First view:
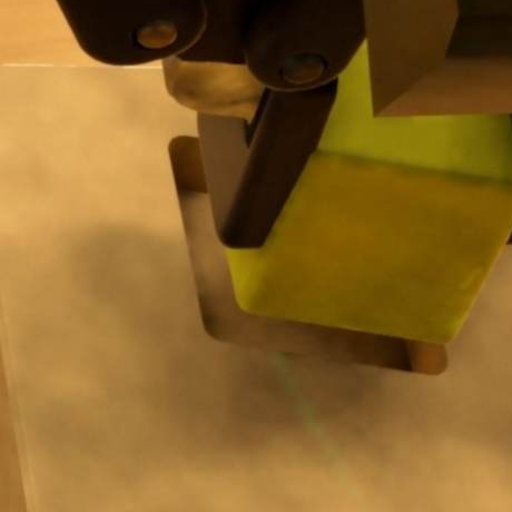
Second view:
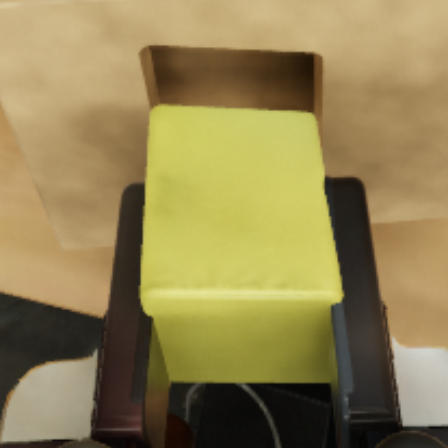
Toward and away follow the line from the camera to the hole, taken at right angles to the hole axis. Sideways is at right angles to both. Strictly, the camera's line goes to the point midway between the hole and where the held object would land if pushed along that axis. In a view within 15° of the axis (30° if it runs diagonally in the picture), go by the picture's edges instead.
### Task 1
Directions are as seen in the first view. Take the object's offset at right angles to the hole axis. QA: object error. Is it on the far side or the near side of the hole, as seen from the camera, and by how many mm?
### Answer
Near side, 3.1 mm
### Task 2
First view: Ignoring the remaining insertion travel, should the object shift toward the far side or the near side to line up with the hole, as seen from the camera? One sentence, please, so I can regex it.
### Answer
It should shift toward the far side.
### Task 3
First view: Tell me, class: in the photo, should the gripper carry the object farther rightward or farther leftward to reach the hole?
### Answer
It should carry it farther leftward.
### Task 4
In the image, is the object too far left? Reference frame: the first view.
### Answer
No
